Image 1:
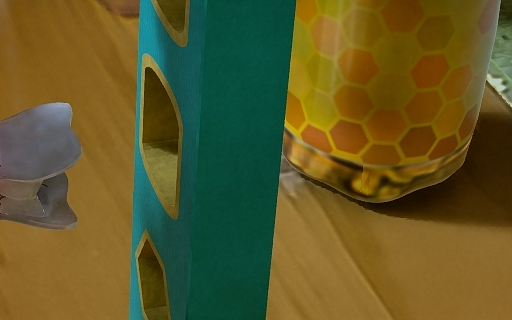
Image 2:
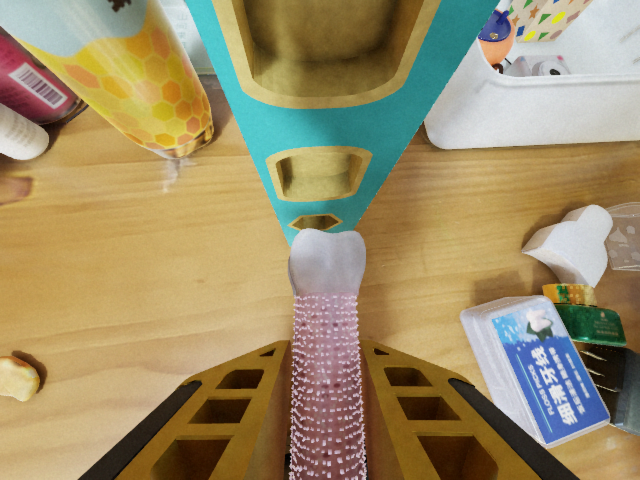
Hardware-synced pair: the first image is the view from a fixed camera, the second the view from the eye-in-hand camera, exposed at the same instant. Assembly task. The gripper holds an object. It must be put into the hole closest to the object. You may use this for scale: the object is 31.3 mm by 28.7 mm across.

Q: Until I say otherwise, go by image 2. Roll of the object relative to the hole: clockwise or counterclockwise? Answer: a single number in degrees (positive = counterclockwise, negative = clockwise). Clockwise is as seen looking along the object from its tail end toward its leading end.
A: -8
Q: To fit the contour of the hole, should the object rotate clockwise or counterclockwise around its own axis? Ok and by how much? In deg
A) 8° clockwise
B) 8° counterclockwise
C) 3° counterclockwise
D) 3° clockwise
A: B
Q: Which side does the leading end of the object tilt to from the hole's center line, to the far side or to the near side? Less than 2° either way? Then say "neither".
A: neither
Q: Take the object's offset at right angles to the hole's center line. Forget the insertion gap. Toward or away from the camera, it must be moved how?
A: Toward the camera
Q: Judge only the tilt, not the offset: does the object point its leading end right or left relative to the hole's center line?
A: right
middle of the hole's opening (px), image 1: (159, 136)
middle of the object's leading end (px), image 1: (74, 165)
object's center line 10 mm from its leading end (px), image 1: (40, 167)
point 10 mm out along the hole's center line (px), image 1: (126, 140)
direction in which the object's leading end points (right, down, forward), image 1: [0.96, -0.08, 0.26]
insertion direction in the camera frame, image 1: [0.94, -0.14, 0.32]
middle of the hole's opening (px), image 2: (318, 179)
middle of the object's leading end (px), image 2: (323, 239)
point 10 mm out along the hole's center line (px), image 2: (320, 201)
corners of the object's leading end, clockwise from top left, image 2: (300, 226), (362, 229), (339, 248), (293, 247)
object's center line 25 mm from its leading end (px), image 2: (323, 300)
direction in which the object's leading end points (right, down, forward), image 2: [-0.01, -0.96, 0.27]
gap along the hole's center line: 25 mm
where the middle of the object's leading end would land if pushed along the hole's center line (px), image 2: (318, 186)
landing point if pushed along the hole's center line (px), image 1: (159, 153)
